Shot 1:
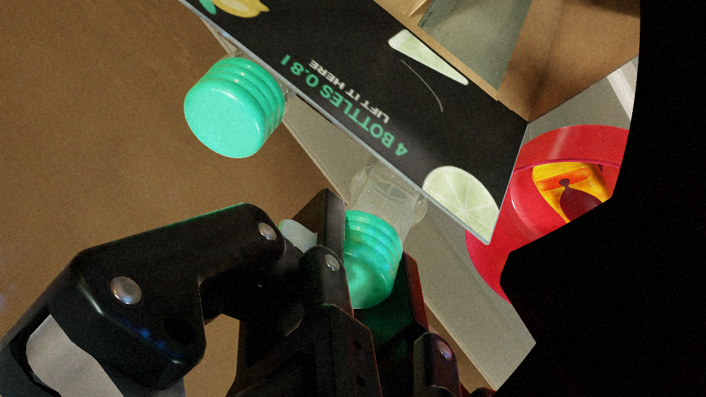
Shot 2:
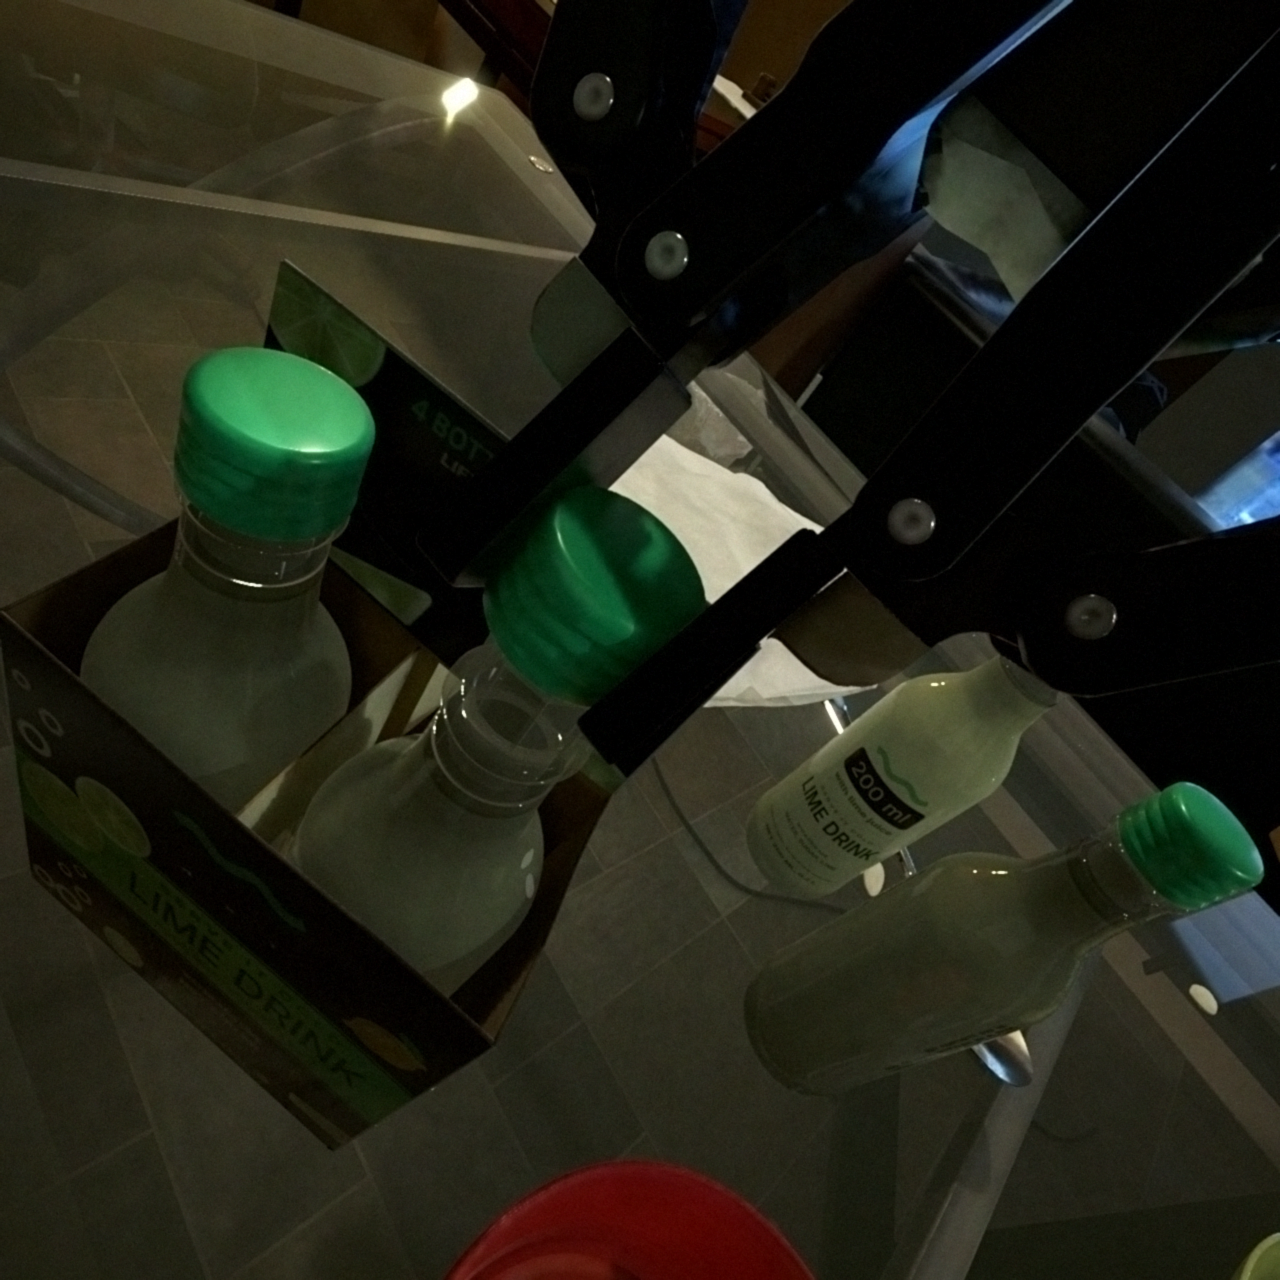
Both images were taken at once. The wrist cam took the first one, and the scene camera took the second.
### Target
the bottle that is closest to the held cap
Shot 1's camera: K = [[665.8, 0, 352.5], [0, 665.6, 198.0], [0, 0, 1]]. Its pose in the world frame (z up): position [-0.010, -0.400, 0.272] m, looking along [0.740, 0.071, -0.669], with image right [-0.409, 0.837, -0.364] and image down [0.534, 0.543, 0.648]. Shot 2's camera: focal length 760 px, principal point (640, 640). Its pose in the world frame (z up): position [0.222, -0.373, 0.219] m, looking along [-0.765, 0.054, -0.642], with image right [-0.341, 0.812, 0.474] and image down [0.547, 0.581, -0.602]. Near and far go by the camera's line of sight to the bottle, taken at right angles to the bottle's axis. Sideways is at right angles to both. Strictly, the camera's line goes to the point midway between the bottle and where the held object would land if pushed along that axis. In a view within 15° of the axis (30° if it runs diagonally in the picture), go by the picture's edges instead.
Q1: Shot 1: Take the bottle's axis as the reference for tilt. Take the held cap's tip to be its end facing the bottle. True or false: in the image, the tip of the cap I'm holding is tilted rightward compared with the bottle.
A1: False

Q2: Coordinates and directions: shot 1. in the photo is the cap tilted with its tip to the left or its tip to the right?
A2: left

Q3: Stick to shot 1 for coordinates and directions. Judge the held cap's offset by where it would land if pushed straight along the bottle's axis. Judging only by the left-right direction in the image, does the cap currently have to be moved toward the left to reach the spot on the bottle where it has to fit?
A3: No

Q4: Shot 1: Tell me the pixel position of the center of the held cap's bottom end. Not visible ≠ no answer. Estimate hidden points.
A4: (360, 239)

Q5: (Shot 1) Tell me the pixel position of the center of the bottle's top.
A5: (370, 231)

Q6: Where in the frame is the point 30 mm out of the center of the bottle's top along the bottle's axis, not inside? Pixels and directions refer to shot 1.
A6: (332, 307)

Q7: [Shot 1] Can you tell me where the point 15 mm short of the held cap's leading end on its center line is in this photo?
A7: (348, 277)

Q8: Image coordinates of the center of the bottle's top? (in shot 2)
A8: (563, 651)

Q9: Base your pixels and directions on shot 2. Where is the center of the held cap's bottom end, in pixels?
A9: (564, 630)

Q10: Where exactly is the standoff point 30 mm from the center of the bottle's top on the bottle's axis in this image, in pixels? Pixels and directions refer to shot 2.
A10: (666, 502)

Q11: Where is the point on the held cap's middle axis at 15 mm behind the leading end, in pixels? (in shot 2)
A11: (625, 564)

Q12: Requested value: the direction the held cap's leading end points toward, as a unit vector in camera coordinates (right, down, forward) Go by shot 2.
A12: [-0.58, 0.56, 0.60]

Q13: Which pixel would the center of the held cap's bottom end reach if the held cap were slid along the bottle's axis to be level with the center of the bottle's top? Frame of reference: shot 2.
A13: (552, 647)

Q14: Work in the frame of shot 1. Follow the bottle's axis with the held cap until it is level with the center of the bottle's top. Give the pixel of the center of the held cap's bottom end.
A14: (365, 230)

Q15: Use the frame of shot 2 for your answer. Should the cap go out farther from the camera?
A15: Yes
